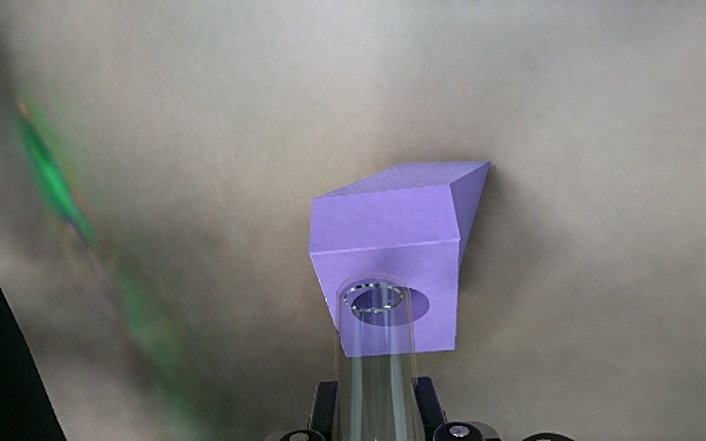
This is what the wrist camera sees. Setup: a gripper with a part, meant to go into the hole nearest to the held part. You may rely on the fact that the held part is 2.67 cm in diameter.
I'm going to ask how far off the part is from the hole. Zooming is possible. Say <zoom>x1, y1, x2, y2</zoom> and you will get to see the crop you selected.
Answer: <zoom>220, 120, 540, 440</zoom>
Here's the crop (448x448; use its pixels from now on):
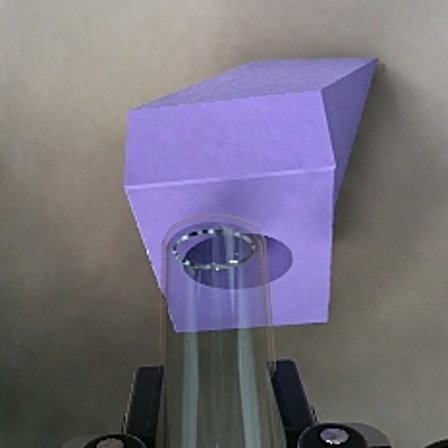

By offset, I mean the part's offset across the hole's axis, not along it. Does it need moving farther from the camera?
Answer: Yes.

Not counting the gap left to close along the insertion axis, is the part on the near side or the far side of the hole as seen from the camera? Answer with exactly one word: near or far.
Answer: near

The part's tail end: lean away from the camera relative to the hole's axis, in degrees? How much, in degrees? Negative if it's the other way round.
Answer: 5

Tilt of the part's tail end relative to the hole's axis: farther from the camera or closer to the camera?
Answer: farther

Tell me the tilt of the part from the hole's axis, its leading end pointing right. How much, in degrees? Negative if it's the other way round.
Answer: 1

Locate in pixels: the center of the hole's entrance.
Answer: (237, 262)

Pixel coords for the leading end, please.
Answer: (213, 235)

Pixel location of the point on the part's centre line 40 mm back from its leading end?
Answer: (218, 395)

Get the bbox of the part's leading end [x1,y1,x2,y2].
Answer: [164, 211, 263, 257]

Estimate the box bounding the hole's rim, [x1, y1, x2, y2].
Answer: [182, 233, 293, 289]

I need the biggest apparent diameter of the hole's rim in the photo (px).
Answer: 111 px

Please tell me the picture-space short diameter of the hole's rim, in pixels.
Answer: 56 px

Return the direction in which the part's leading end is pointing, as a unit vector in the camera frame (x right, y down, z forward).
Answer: [0.00, -0.81, 0.58]

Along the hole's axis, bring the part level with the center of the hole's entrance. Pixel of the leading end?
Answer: (213, 231)

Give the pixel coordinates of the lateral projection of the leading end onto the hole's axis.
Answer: (237, 266)
